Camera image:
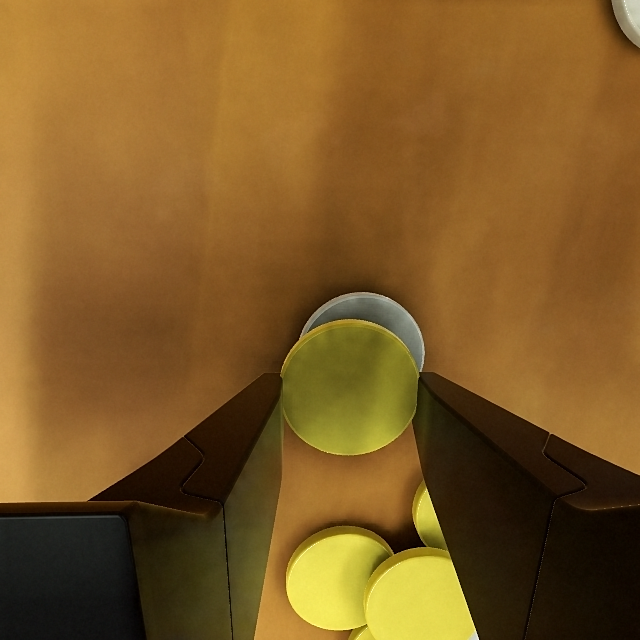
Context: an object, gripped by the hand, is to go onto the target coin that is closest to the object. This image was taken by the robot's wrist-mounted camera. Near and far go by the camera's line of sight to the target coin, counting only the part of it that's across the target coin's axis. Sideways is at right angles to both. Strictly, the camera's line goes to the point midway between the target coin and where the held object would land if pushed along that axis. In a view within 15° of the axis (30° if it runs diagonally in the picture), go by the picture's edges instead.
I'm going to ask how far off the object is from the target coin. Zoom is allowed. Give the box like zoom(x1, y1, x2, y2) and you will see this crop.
zoom(210, 240, 470, 500)
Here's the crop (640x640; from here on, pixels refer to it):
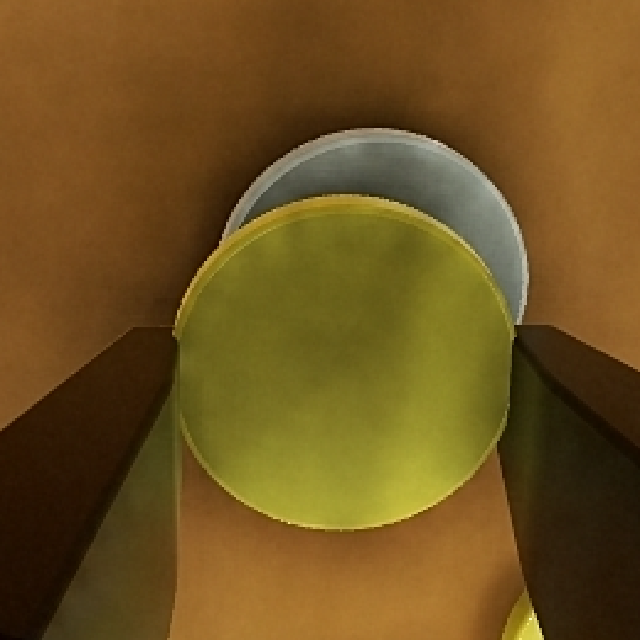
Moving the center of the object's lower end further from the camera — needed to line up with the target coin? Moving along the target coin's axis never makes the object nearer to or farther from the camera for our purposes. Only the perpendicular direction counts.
No
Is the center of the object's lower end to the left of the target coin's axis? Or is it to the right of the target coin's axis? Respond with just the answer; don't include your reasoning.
Left
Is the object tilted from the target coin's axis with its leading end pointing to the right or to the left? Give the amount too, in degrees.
4° right
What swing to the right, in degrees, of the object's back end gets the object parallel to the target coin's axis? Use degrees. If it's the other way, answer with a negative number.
+4
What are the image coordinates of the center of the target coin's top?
x=374, y=290
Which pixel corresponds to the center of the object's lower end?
x=341, y=357
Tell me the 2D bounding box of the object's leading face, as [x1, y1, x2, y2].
[171, 193, 510, 510]
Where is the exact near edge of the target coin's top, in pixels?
x=311, y=148
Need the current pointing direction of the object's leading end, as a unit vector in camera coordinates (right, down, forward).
[-0.02, -0.26, 0.96]
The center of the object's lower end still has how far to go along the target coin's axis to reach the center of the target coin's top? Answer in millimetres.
8.6 mm
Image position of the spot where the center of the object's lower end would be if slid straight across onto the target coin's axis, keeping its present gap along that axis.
x=391, y=323
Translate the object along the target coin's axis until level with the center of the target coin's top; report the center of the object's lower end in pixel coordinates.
x=328, y=322
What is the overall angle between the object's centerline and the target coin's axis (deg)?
4
